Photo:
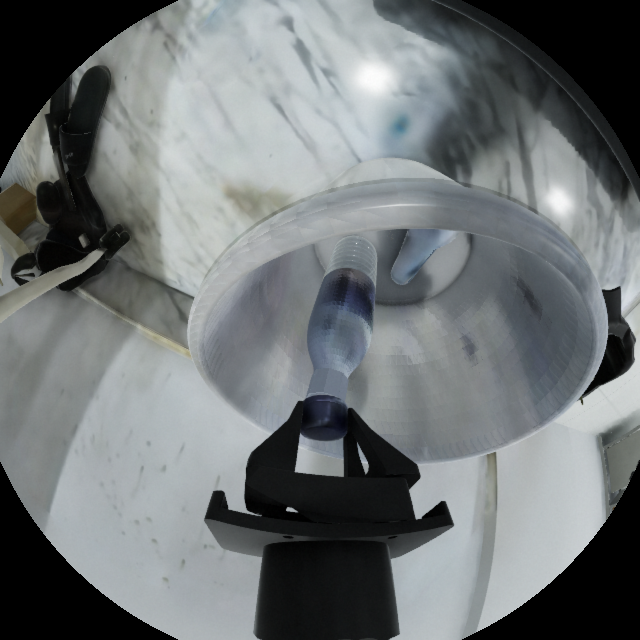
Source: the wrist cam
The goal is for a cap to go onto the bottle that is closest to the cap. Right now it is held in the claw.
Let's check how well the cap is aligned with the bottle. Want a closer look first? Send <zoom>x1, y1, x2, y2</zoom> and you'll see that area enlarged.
<zoom>270, 360, 370, 460</zoom>
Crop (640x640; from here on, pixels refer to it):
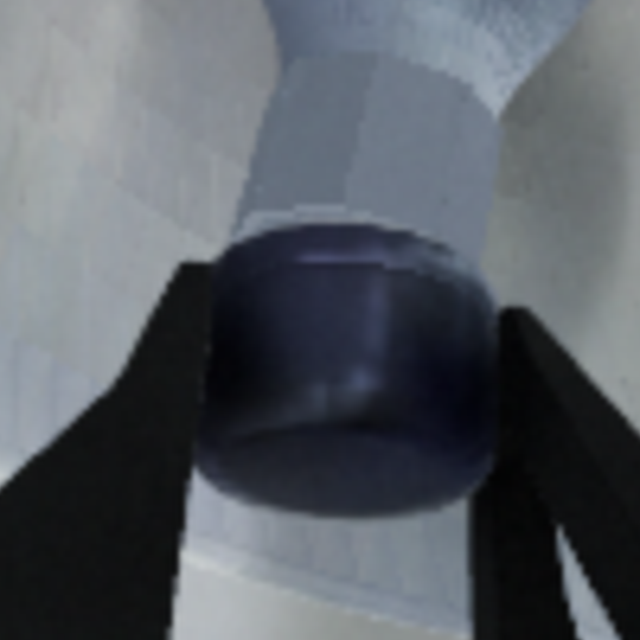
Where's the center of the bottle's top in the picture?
(351, 263)
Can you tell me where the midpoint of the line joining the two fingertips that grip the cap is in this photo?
(346, 322)
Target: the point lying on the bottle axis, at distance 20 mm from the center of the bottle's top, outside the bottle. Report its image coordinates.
(315, 420)
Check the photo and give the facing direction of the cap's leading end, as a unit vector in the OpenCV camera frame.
[0.06, -0.64, 0.77]
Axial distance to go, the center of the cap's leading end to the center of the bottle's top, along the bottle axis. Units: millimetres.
3 mm
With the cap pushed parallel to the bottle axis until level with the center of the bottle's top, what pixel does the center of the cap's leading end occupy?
(353, 264)
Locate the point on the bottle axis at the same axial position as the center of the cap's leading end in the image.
(346, 287)
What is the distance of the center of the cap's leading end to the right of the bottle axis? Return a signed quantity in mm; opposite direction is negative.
0
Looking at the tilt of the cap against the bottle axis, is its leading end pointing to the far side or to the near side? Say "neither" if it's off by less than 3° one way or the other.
far side
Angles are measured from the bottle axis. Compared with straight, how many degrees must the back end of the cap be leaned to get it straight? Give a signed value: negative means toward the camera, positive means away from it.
+7°
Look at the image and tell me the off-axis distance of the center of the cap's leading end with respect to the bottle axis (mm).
0 mm
